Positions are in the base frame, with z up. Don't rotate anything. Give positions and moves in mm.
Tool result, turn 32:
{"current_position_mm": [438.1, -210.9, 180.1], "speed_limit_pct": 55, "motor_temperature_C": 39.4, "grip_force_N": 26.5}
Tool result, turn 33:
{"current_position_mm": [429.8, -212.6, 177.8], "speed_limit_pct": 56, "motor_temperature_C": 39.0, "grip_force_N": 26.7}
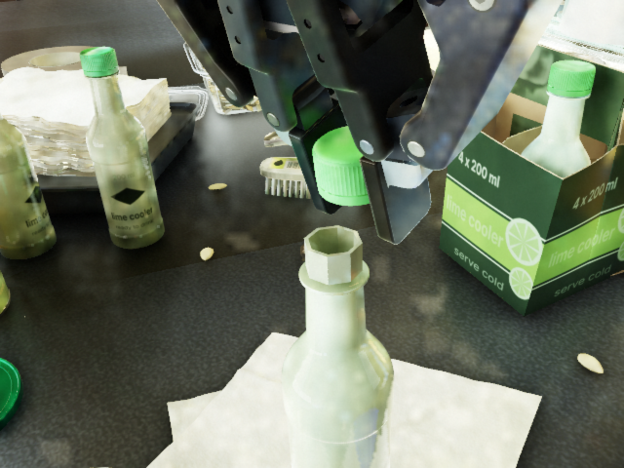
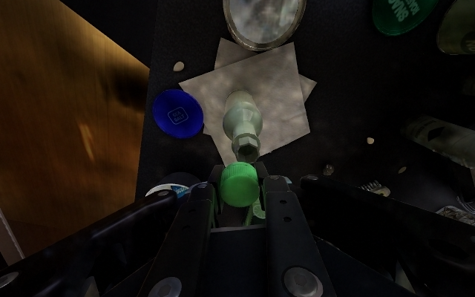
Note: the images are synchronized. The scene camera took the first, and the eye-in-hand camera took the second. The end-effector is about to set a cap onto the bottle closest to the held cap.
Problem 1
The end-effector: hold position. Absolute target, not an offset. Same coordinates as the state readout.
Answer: [429.8, -212.6, 177.8]

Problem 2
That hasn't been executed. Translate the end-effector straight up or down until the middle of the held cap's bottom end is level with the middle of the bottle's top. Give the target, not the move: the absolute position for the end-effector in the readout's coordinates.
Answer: [429.8, -212.6, 154.3]
